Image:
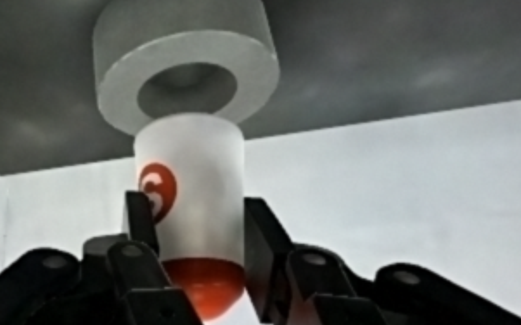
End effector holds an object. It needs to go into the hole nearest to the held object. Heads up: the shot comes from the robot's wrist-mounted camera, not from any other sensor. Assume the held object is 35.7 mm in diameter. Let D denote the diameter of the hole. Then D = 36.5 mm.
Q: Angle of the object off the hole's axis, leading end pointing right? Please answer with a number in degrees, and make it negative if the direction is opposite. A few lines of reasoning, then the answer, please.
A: Leading end at [187, 139]
50 mm back along its center line: [194, 286]
If it were straight, that would be at [210, 285]
The difference has a component of 15.4 px left
At about 3.46 px/mm, that's 15.4 / 3.46 = 4.5 mm
Its tail end leans asin(4.5 / 50) = 5° that way, so its leading end points right
Final answer: +5
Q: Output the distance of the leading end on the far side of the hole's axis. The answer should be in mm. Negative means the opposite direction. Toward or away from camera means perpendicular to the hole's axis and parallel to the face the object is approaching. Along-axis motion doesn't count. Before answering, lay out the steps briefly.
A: Leading end at [187, 139], hole at [186, 94]
Gap along the axis ≈ 23.7 mm
Pushed straight in, it lands at [178, 81]
Its miss has a component of 14.1 px towards the camera
Scale that way ≈ 1.62 px/mm
Offset = 14.1 / 1.62 = 8.7 mm
Final answer: -8.7
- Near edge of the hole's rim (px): [182, 64]
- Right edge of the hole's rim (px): [237, 85]
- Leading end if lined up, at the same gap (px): [195, 150]
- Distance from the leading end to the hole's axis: 8.9 mm
